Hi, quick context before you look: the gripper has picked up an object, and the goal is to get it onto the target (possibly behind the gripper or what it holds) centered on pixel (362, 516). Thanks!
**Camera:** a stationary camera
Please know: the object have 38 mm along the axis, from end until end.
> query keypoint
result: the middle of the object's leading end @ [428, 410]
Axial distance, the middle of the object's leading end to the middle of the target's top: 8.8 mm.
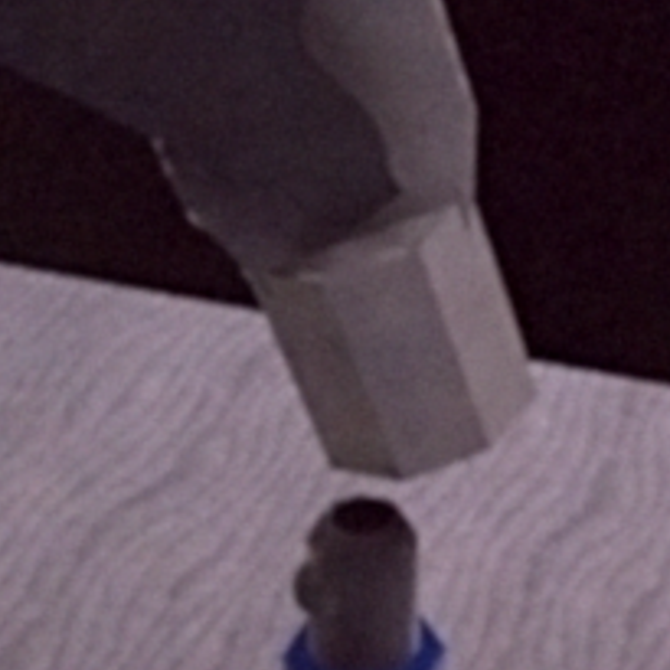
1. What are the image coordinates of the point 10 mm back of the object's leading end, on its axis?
[386, 302]
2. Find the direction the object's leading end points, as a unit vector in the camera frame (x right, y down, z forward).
[0.21, 0.80, 0.57]
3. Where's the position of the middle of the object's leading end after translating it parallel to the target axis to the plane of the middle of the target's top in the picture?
[427, 506]
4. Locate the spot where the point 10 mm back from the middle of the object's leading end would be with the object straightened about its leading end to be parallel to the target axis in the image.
[428, 294]
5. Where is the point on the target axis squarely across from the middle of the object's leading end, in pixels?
[360, 419]
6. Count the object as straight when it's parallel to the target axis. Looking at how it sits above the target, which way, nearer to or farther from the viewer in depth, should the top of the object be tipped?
Away from the viewer
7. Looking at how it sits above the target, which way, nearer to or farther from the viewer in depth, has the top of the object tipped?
Toward the viewer
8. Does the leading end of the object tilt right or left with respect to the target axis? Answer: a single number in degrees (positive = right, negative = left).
17
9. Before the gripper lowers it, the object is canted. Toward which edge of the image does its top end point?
Left
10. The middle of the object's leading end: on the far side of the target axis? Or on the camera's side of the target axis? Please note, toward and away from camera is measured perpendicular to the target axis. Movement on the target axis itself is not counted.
Far side
